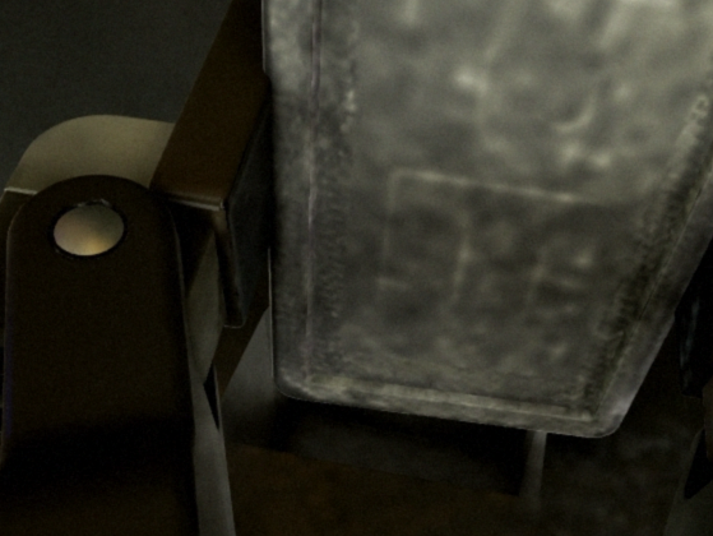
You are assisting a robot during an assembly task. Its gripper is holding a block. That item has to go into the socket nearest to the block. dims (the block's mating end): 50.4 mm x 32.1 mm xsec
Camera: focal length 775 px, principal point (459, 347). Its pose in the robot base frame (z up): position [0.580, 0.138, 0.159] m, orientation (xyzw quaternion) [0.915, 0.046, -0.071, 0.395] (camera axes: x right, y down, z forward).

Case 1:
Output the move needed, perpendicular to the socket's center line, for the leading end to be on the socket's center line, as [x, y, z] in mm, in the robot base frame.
[-8.3, 0.6, 3.3]
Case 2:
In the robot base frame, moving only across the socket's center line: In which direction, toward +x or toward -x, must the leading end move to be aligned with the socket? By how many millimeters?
8.3 mm -x
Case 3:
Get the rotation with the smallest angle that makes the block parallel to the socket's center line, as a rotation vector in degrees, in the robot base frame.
[0, 0, 3]
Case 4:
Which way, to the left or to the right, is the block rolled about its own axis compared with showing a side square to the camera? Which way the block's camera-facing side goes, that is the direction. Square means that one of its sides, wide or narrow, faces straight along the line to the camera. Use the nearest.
Right
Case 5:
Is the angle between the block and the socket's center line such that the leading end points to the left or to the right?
Left
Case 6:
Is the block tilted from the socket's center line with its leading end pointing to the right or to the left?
Left
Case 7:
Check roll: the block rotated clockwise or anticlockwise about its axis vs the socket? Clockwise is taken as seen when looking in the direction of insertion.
Anticlockwise
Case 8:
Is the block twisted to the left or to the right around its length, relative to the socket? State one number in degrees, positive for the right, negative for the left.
6
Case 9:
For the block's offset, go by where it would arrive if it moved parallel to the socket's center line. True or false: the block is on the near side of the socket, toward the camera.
False
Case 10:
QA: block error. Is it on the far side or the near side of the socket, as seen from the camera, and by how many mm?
Far side, 2.3 mm
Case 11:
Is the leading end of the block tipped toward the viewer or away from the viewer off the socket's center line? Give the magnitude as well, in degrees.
0°
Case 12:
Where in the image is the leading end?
(452, 345)
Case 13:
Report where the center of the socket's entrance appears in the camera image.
(394, 387)
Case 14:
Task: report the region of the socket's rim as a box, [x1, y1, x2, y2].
[202, 290, 556, 504]
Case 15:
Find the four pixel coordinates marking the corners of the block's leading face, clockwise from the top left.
(318, 257), (594, 300), (606, 447), (277, 400)
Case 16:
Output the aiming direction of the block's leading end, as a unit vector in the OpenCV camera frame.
[-0.16, 0.66, 0.73]
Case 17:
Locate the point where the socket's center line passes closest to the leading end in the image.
(396, 350)
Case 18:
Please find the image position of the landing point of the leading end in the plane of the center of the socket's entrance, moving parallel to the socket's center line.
(447, 381)
